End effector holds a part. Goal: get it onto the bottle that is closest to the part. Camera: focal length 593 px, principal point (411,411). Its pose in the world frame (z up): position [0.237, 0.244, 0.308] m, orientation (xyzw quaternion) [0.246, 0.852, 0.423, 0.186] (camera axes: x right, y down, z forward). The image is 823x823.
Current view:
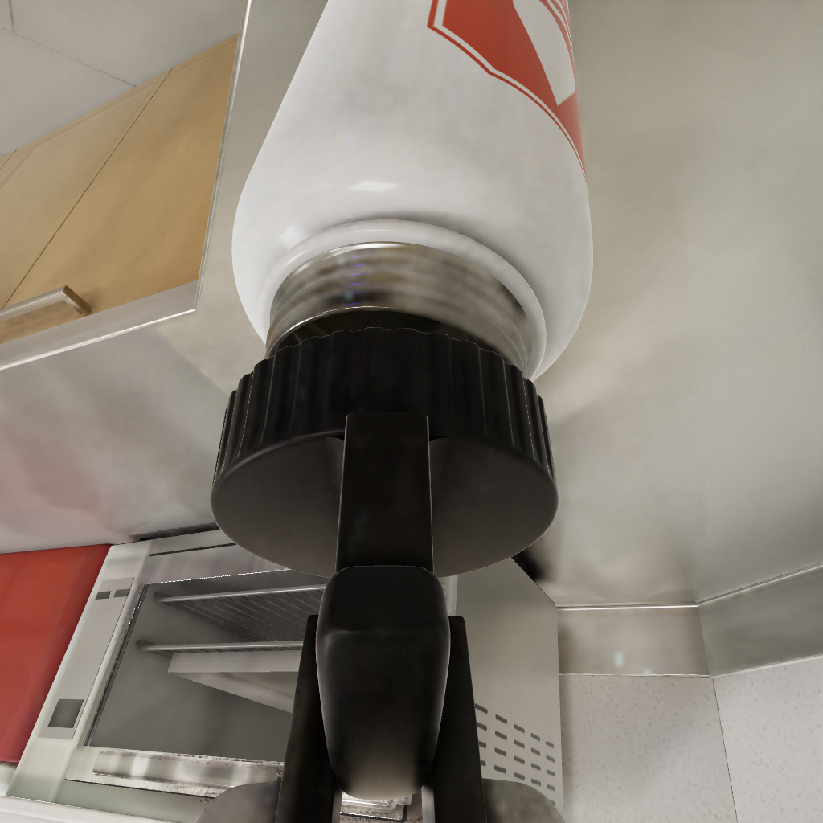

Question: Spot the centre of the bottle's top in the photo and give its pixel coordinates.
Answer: (391,400)
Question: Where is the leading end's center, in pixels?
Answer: (387,434)
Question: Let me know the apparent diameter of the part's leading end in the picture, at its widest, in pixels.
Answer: 319 px
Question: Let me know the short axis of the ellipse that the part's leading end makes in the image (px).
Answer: 179 px
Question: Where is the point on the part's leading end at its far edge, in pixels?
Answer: (376,505)
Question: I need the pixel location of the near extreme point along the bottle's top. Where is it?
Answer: (405,307)
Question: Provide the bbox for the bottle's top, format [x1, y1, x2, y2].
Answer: [263, 305, 524, 466]
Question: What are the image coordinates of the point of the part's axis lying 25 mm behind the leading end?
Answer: (386,541)
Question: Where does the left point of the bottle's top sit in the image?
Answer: (260,379)
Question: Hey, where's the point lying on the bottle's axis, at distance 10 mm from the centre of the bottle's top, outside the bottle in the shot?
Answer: (385,438)
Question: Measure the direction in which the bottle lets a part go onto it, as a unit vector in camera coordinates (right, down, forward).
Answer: [0.11, -0.81, 0.57]
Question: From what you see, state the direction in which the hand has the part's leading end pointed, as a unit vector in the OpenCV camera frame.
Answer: [-0.02, -0.81, 0.58]
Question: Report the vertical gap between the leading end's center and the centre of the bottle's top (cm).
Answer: 0.60 cm
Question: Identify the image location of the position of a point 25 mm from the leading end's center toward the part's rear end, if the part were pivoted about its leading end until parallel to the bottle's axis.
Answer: (370,540)
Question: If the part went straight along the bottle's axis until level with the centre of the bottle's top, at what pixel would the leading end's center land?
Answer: (390,412)
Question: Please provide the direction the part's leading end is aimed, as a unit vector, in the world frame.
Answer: [0.11, -0.07, -0.99]
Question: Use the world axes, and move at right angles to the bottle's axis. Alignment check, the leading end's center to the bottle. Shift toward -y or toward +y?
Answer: -y
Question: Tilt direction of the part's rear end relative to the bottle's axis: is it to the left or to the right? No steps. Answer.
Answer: right
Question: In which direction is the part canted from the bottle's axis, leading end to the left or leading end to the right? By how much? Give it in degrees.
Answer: left, 7°
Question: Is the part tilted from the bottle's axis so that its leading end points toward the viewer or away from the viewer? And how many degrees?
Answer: away, 1°
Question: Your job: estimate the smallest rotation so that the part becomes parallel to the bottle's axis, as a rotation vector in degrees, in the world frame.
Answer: [4, 6, 0]
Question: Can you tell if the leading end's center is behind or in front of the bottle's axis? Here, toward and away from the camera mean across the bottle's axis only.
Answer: behind
